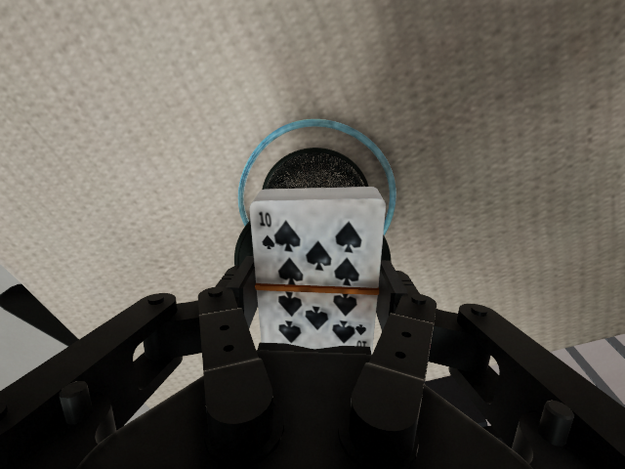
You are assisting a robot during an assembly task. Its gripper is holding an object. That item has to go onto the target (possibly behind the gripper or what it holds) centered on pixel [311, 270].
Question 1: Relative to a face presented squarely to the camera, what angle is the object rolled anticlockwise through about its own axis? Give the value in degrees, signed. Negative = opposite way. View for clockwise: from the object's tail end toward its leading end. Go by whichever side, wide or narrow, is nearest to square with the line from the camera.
3
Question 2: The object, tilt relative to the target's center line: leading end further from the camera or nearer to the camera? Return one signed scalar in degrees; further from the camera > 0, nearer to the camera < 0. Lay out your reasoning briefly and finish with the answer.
Leading end at [318, 268]
20 mm back along its center line: [317, 291]
If it were straight, that would be at [316, 294]
The difference has a component of 3.0 px nearer to the camera
At about 1.76 px/mm, that's 3.0 / 1.76 = 1.7 mm
Its tail end leans asin(1.7 / 20) = 5° that way, so its leading end points further from the camera
Answer: 5
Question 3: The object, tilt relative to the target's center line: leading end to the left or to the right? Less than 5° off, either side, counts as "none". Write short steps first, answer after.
Leading end at [318, 268]
20 mm back along its center line: [317, 291]
If it were straight, that would be at [316, 294]
The difference has a component of 0.2 px to the right
At about 2.24 px/mm, that's 0.2 / 2.24 = 0.1 mm
Its tail end leans asin(0.1 / 20) = 0° that way
Answer: none
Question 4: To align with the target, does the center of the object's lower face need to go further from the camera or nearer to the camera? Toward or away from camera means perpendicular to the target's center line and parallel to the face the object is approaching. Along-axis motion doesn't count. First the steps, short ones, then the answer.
Leading end at [318, 268], target at [311, 270]
Gap along the axis ≈ 9.0 mm
Pushed straight on, it lands at [318, 258]
Its miss has a component of 11.9 px nearer to the camera
Scale that way ≈ 1.55 px/mm
Offset = 11.9 / 1.55 = 7.7 mm
Answer: further
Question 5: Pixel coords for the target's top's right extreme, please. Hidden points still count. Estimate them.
[390, 275]
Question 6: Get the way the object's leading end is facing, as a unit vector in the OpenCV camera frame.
[0.04, -0.40, 0.91]
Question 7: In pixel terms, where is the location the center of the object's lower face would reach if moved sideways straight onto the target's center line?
[311, 280]
